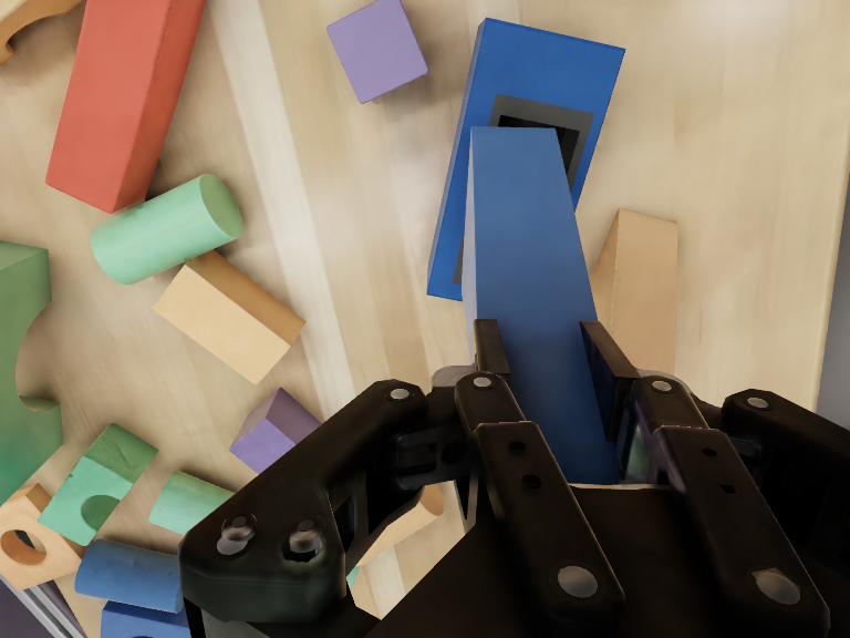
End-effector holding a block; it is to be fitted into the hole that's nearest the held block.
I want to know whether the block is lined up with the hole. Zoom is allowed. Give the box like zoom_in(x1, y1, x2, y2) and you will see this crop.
zoom_in(310, 0, 750, 440)
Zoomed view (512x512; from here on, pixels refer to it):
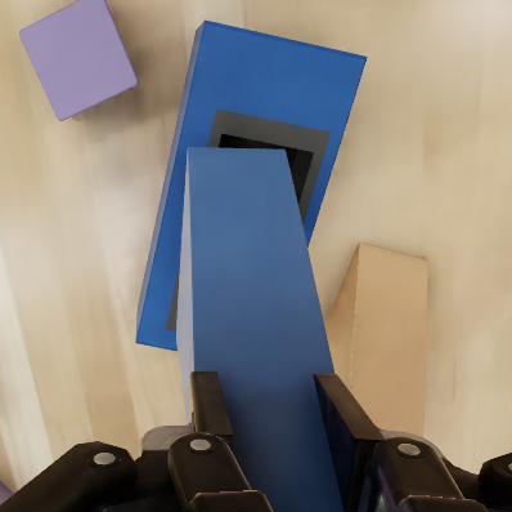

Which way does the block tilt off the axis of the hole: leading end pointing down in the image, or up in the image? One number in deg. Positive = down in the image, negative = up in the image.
1

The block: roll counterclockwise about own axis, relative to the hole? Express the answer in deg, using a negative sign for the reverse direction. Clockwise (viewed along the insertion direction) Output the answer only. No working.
9

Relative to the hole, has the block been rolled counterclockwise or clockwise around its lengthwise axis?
Counterclockwise

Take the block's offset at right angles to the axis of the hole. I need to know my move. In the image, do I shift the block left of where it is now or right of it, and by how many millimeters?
Right of it, 9.5 mm

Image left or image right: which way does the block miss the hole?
Image left
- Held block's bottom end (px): (227, 249)
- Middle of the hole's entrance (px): (242, 237)
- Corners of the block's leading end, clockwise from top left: (187, 146), (285, 149), (262, 341), (175, 338)
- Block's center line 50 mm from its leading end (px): (244, 282)
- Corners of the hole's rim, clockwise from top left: (221, 132), (314, 152), (261, 329), (178, 313)
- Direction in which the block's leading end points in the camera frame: [0.02, -0.38, 0.92]

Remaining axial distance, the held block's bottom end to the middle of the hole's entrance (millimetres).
Unclear when looking along the axis: probably 6 to 35 mm. A side view would help.
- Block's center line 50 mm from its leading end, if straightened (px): (244, 285)
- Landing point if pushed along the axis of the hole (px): (220, 235)
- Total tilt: 1°
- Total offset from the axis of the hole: 9.5 mm
